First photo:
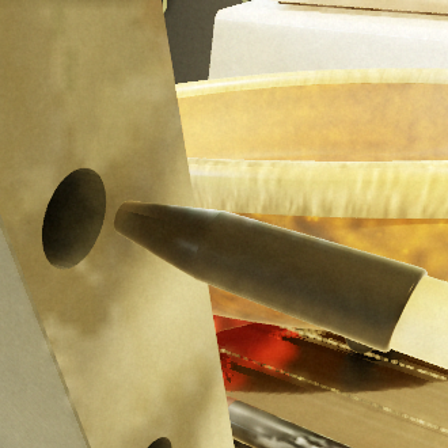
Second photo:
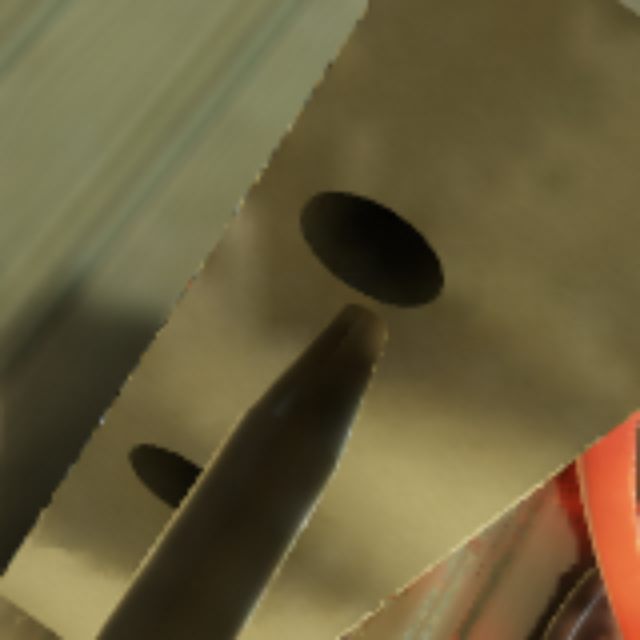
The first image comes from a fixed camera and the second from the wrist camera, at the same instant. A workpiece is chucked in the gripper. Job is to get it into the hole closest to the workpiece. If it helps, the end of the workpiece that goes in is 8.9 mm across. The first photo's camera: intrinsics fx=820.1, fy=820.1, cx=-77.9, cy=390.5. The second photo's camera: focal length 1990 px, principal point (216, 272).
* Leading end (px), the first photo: (120, 215)
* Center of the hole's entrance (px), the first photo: (75, 219)
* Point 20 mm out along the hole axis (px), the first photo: (217, 258)
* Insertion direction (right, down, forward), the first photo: [-0.68, -0.35, 0.64]
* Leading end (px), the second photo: (367, 317)
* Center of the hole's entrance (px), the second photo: (370, 250)
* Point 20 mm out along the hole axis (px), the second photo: (244, 437)
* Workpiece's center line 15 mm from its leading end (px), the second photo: (271, 471)
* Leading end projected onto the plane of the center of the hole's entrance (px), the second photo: (397, 271)
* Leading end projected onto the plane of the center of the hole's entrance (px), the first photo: (87, 207)

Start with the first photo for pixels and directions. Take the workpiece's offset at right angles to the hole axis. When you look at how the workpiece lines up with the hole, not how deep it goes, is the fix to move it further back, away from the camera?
No

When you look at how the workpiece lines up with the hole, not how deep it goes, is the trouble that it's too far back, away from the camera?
Yes

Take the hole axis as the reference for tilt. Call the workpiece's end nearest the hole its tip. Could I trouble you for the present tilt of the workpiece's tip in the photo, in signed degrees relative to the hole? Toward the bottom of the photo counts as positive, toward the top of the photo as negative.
-3.6°

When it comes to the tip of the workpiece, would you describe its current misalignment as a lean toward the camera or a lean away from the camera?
Toward

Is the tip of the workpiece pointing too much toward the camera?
Yes

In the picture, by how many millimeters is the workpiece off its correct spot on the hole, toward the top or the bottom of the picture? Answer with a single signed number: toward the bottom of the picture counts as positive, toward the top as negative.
-1.9 mm
